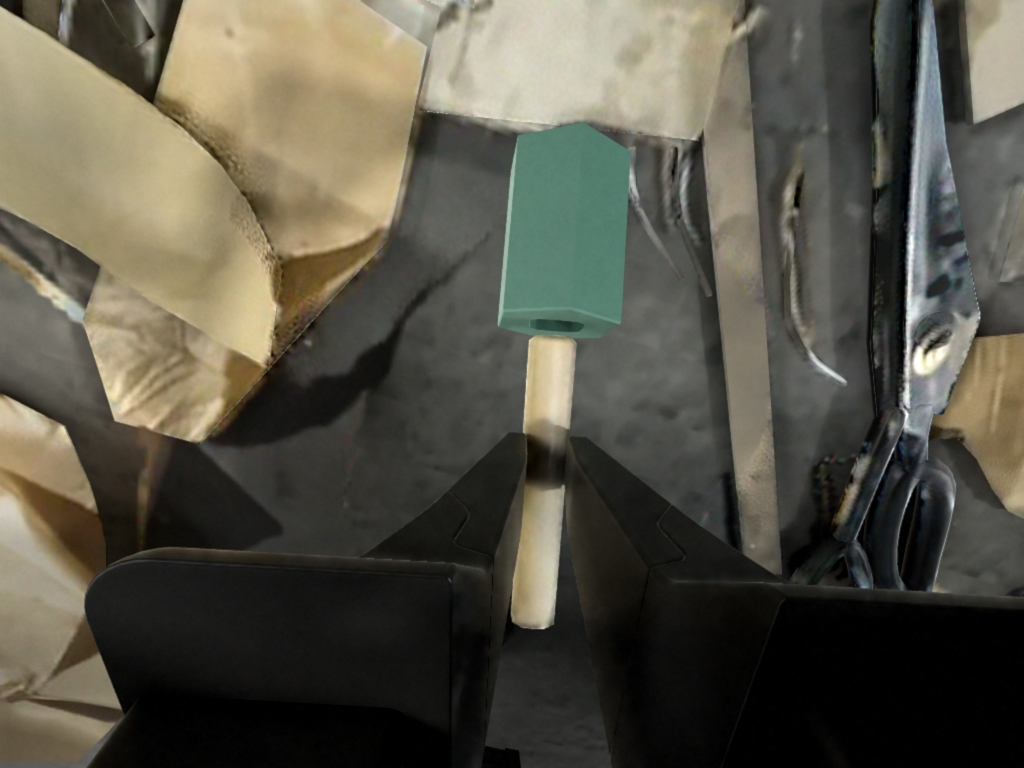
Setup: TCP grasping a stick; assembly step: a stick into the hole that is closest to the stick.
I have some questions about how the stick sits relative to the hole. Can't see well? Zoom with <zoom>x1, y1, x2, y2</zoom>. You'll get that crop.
<zoom>430, 200, 720, 490</zoom>
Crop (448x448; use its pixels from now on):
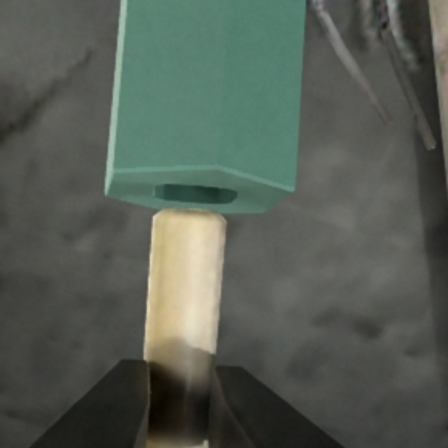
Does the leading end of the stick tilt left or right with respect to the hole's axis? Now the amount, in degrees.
0°
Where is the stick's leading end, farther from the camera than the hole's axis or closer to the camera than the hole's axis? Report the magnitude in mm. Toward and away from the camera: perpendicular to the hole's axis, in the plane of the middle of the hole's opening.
Closer, 6.4 mm
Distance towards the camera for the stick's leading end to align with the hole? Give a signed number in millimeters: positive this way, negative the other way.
-6.4
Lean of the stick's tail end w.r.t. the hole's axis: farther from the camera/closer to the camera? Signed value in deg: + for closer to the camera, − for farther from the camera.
-16
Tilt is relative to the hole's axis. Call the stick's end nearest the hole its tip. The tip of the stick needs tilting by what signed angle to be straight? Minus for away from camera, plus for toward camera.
-16°
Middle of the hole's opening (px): [194, 194]
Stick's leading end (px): [190, 209]
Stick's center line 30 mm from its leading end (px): [175, 407]
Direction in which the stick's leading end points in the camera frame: [0.06, -0.99, -0.16]
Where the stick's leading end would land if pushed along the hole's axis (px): [192, 184]
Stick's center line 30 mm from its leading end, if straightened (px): [175, 417]
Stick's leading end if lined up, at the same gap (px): [192, 218]
